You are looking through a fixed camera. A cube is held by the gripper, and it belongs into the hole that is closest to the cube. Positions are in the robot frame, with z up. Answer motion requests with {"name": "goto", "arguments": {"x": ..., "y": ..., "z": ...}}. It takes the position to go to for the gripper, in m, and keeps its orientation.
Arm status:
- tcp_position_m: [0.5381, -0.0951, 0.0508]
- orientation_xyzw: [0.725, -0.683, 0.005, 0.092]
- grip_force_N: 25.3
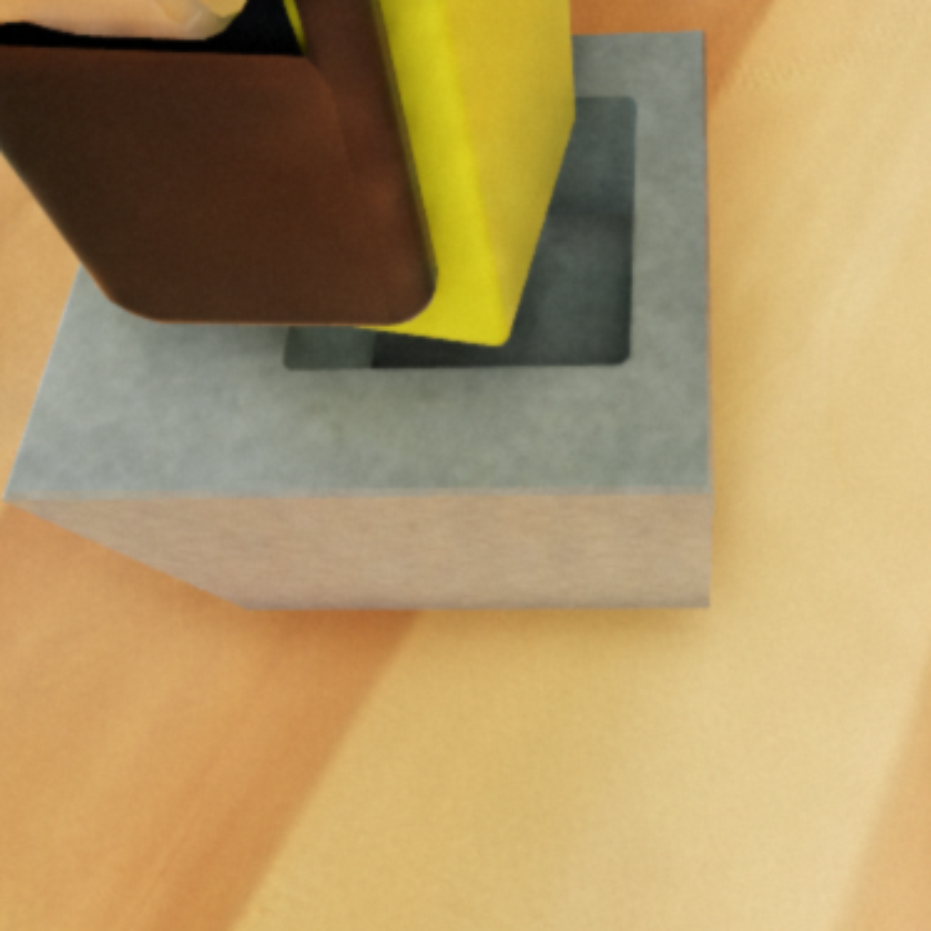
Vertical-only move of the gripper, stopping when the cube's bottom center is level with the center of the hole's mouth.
{"name": "goto", "arguments": {"x": 0.5381, "y": -0.0951, "z": 0.0471}}
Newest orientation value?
[0.725, -0.683, 0.005, 0.092]
